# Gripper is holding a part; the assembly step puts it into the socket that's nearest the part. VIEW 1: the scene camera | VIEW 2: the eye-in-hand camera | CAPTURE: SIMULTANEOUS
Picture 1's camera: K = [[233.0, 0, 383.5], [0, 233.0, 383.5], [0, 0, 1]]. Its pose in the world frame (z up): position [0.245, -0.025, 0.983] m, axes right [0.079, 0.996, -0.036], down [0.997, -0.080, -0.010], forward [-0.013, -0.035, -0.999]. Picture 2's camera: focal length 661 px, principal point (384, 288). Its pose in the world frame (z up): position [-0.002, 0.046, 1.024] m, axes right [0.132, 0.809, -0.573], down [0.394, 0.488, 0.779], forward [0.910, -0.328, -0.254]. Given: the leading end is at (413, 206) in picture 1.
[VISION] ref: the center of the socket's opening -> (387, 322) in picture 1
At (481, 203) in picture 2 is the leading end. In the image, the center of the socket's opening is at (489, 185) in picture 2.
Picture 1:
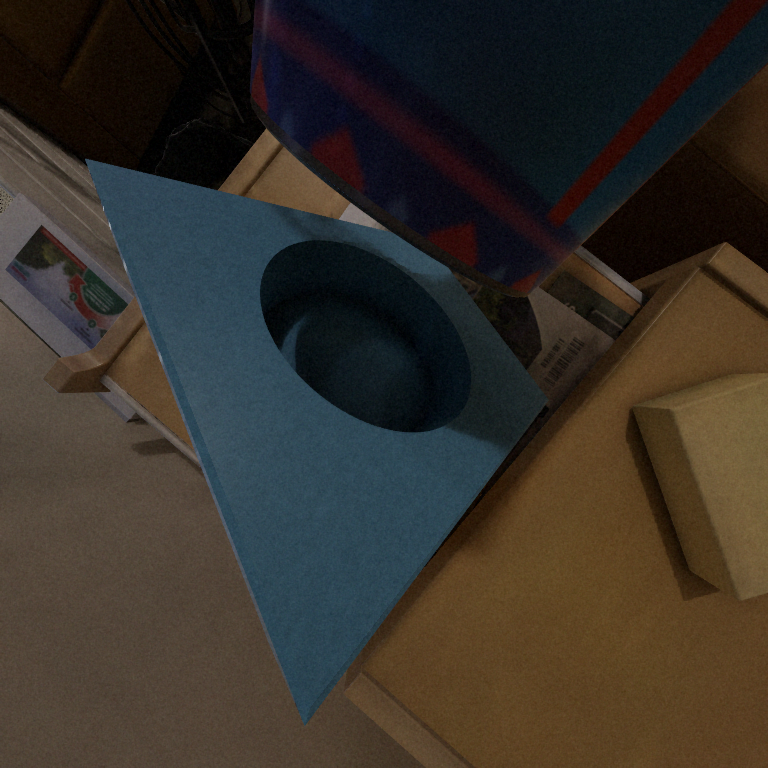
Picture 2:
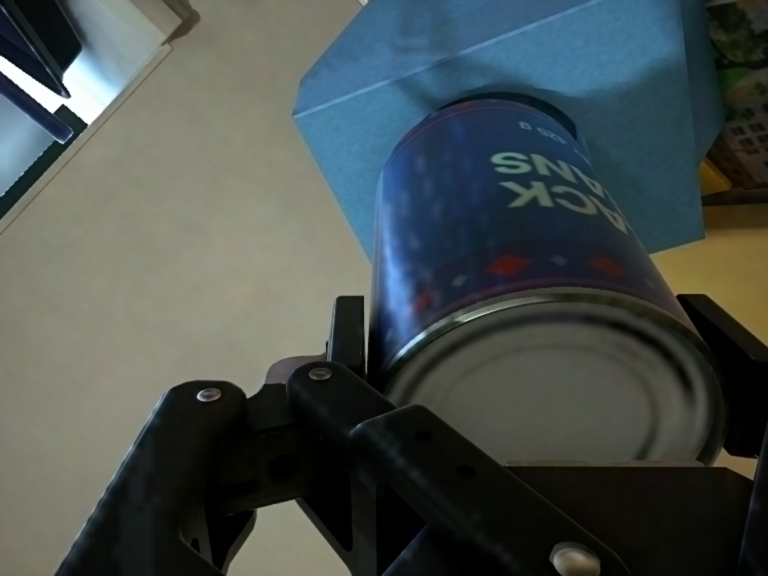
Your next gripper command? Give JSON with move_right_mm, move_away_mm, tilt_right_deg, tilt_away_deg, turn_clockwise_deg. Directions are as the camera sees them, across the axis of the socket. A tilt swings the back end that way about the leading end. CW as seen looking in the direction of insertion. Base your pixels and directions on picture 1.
{"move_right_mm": 12.4, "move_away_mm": -5.7, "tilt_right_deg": 5, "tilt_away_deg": -7, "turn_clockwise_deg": 0}
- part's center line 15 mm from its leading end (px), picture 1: (451, 130)
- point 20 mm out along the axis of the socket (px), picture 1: (424, 275)
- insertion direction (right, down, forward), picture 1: [-0.50, 0.48, 0.72]
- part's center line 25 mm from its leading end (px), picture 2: (490, 238)
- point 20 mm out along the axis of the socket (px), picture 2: (495, 215)
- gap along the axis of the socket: 29.4 mm
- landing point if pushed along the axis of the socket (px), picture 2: (473, 159)
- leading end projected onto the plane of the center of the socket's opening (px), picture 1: (363, 293)
